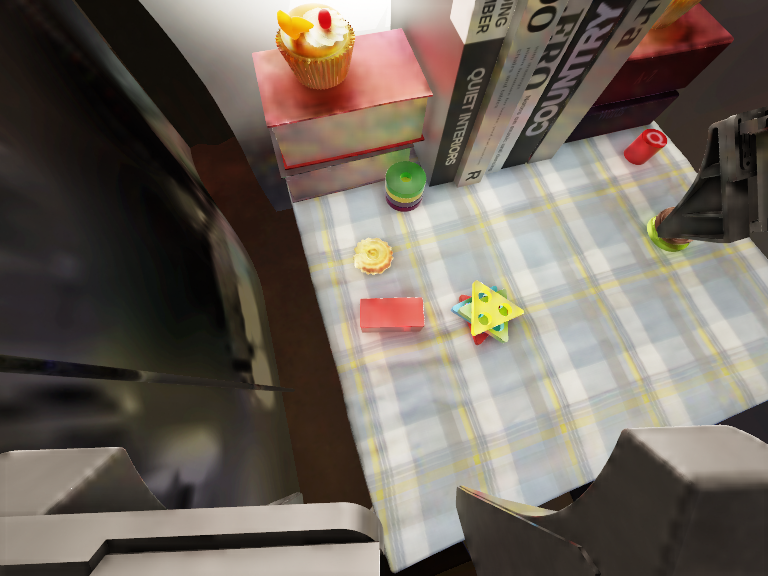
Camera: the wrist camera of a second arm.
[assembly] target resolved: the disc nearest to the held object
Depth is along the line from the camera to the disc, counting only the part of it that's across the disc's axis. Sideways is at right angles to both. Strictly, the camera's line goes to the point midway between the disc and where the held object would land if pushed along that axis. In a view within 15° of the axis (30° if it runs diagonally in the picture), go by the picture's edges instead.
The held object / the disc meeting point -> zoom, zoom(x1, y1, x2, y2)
zoom(620, 190, 720, 290)
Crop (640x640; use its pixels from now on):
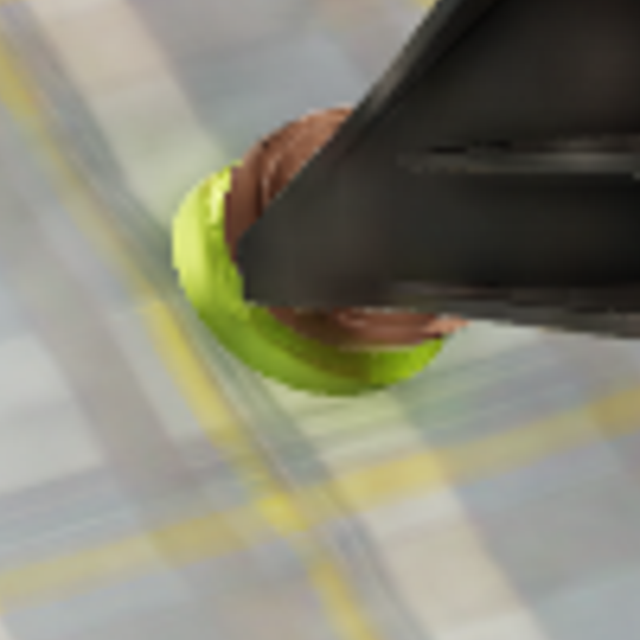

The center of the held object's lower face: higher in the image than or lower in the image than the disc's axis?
higher

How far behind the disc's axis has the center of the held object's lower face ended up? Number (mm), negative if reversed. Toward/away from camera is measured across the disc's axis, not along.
+1.9

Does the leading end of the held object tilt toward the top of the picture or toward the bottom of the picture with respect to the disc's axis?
up

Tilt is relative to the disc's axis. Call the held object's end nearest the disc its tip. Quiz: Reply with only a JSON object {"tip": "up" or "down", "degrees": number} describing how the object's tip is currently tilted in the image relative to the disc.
{"tip": "up", "degrees": 8}

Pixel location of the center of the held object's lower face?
(348, 235)

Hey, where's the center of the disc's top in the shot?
(326, 263)

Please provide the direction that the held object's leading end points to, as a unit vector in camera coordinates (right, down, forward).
[-0.04, 0.19, 0.98]

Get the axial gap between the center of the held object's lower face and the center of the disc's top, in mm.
4.5 mm

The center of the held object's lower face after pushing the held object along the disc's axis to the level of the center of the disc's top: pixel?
(323, 248)

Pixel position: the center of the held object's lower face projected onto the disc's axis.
(350, 250)
